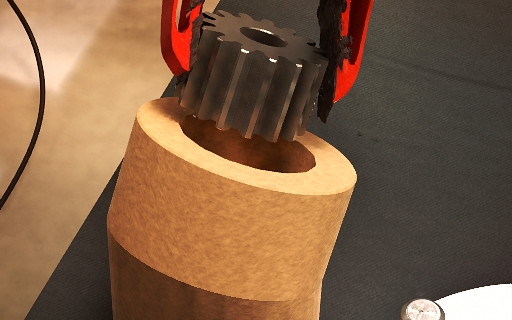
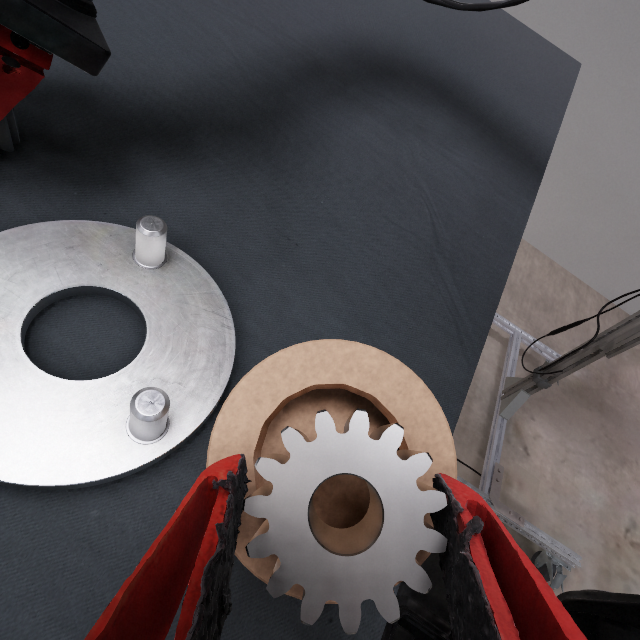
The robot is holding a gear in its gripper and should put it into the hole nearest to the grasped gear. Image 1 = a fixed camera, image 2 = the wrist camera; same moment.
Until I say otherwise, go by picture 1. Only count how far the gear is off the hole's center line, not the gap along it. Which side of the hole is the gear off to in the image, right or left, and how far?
Left, 5 mm
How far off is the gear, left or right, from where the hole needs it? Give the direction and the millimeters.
5 mm left
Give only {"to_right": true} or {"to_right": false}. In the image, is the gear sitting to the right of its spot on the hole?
{"to_right": false}
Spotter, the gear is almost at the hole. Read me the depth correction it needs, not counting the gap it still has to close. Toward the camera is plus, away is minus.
+7 mm
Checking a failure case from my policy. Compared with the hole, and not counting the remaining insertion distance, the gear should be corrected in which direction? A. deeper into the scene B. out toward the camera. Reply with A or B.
B
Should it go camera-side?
Yes.
